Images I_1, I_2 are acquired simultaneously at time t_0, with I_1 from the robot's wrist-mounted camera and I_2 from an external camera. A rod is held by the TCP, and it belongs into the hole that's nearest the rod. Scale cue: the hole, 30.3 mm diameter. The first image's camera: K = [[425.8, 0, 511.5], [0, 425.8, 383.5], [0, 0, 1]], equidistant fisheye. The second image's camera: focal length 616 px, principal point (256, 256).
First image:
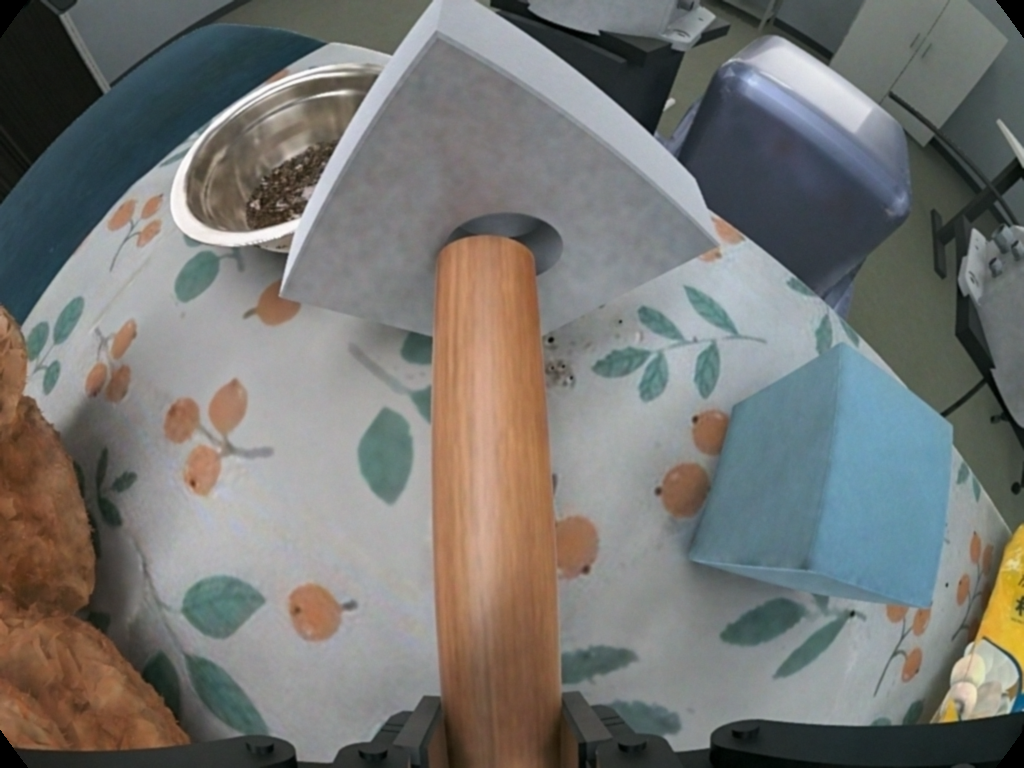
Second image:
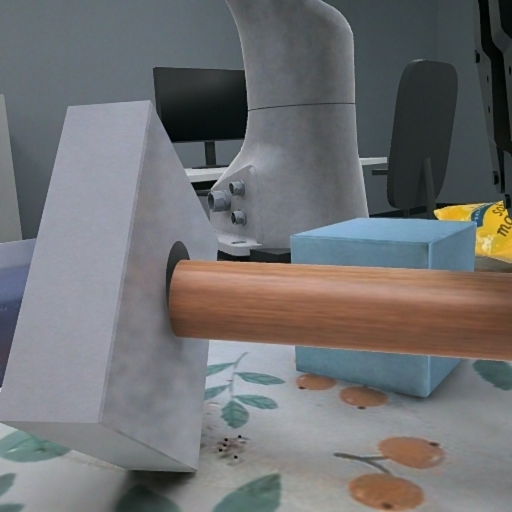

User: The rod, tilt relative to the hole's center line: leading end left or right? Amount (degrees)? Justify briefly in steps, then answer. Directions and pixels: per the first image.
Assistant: Leading end at (485, 262)
50 mm back along its center line: (489, 457)
If it were straight, that would be at (492, 455)
The difference has a component of 2.9 px left
At about 4.53 px/mm, that's 2.9 / 4.53 = 0.6 mm
Its tail end leans asin(0.6 / 50) = 1° that way, so its leading end points right
Final answer: right, 1°
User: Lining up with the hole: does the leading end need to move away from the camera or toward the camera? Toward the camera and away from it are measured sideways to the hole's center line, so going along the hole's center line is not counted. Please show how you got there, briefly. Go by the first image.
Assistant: The first image: leading end at (485, 262), hole at (504, 251)
The second image: leading end at (179, 298), hole at (180, 285)
Let g be the gap along the axis, d the offset away from the first image's camera, and s the offset to the right in the first image
s ≈ -4.9 mm
In the first image it looks 2.6 mm out along the axis: 0.8 g + 0.6 d + 0.02 s = 2.6
In the second image it looks 4.2 mm across the axis (down is positive): 0.96 d - 0.27 s = 4.2
Solving: g = 1.1 mm, d = 3.0 mm
Final answer: toward
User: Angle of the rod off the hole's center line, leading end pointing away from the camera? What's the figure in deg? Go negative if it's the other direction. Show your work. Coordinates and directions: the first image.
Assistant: If it were straight, the rod would be seen about 54° from end-on
It's seen about 58° from end-on
Its tail end leans 58 - 54 = 4° away from the camera, so its leading end points toward the camera
Final answer: -4
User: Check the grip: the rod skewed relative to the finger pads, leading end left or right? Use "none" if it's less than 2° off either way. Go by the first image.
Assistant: none
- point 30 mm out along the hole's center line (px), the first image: (509, 358)
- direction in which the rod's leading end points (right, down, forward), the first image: [-0.04, -0.97, 0.26]
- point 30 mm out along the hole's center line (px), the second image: (268, 283)
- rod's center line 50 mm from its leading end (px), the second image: (332, 307)
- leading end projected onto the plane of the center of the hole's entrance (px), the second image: (176, 298)
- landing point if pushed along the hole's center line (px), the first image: (485, 258)
